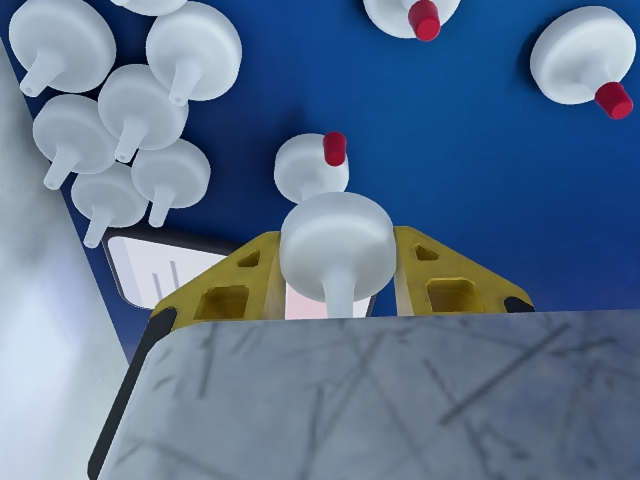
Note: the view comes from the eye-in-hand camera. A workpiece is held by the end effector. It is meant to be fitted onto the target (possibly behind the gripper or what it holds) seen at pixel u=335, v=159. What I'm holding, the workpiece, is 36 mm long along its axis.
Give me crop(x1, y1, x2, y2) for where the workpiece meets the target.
crop(210, 110, 460, 360)
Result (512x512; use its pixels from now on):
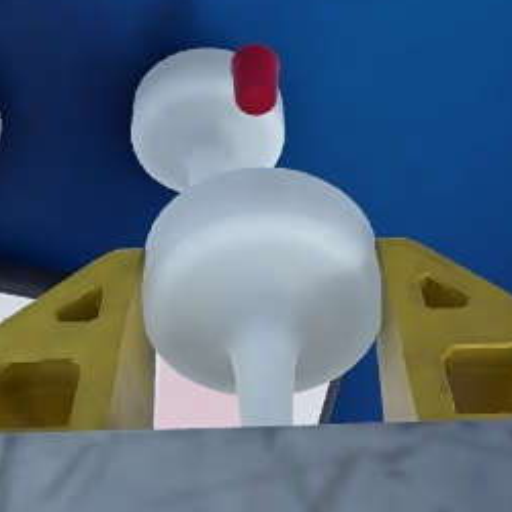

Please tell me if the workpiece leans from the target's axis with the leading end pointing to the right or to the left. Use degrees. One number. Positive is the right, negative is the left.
0

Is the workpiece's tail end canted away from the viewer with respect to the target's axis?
no

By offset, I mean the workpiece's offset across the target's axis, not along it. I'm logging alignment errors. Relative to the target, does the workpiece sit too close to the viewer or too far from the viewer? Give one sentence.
It sits too close to the viewer.

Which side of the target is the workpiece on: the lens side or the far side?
the lens side

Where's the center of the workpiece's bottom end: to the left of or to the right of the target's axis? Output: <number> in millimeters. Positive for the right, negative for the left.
0

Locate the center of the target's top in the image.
[256, 102]

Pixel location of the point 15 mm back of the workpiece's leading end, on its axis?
[263, 337]

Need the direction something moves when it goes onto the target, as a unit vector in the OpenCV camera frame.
[0.00, -0.73, 0.68]

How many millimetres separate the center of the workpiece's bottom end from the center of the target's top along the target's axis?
38 mm

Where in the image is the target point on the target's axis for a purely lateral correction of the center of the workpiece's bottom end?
[261, 270]

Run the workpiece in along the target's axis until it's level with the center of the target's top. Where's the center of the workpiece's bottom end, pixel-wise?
[255, 94]

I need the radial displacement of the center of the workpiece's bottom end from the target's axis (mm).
2
